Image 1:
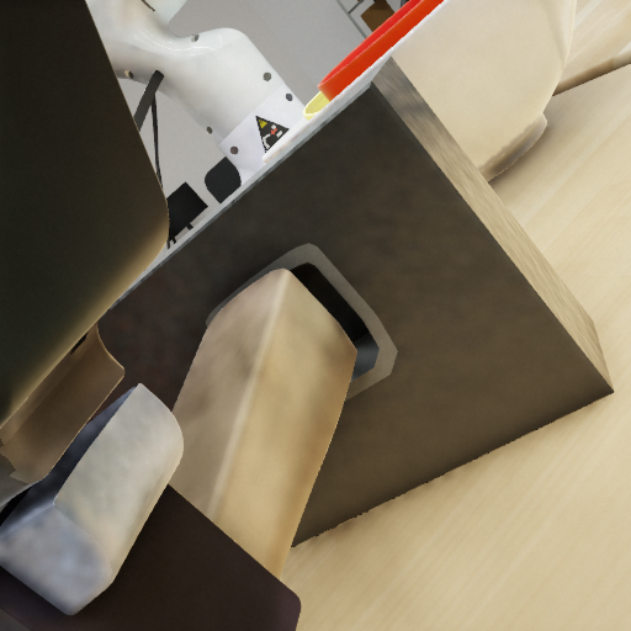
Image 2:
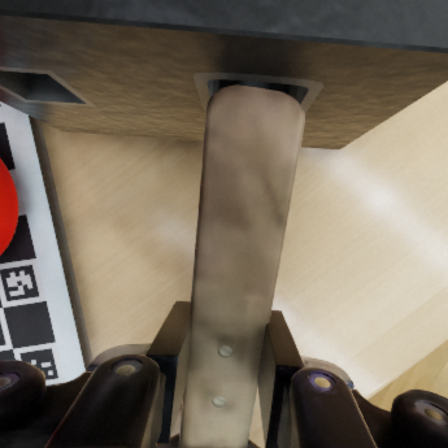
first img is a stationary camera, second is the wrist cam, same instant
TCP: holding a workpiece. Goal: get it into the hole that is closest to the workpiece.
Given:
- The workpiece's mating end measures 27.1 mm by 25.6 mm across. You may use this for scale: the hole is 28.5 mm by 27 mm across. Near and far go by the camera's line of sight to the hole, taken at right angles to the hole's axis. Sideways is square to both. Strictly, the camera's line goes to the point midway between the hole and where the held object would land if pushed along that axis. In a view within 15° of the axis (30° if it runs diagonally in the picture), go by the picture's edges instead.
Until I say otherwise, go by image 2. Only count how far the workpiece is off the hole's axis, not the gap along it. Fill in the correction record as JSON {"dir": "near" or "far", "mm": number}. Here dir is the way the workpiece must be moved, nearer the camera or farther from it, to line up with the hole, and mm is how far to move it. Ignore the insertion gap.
{"dir": "far", "mm": 4}
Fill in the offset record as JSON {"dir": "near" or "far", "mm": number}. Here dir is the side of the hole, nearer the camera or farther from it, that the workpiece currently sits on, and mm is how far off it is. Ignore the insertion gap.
{"dir": "near", "mm": 4}
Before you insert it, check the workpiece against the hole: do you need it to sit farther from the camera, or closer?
Farther
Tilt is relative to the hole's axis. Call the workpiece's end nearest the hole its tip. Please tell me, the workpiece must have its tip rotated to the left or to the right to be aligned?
To the left.
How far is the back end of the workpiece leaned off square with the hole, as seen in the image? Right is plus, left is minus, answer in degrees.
-4°
